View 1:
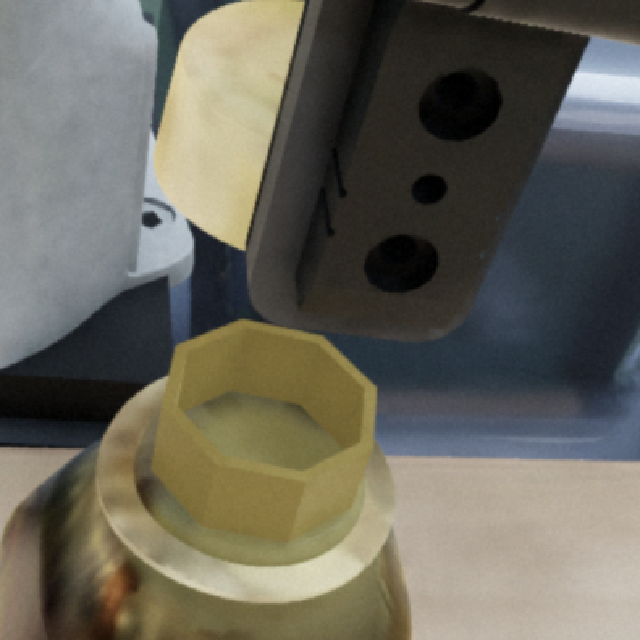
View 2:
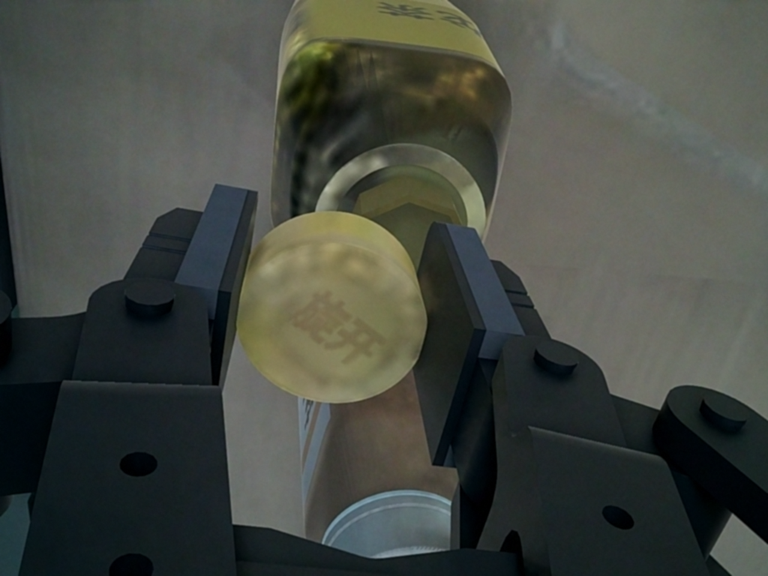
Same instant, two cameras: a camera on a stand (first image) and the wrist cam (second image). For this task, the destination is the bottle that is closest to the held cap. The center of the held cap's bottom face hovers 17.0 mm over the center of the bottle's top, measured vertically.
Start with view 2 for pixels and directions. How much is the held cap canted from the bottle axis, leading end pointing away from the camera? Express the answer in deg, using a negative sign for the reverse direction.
+2
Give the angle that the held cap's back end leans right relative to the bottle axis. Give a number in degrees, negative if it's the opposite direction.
-1
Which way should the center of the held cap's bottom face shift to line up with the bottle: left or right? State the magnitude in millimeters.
Right, 15.0 mm
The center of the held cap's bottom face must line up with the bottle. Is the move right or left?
Right
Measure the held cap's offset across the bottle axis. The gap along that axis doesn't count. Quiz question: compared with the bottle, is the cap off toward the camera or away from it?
Toward it
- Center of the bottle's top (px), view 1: [272, 396]
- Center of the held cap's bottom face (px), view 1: [287, 183]
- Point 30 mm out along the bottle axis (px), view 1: [331, 170]
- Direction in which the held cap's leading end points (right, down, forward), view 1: [-0.23, 0.67, 0.70]
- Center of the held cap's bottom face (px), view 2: [329, 288]
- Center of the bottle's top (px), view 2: [408, 255]
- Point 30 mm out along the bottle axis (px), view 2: [427, 340]
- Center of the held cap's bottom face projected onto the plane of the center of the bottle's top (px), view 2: [329, 244]
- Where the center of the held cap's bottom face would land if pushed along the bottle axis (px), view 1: [259, 301]
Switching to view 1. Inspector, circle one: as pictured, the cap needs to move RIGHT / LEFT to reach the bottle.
Right
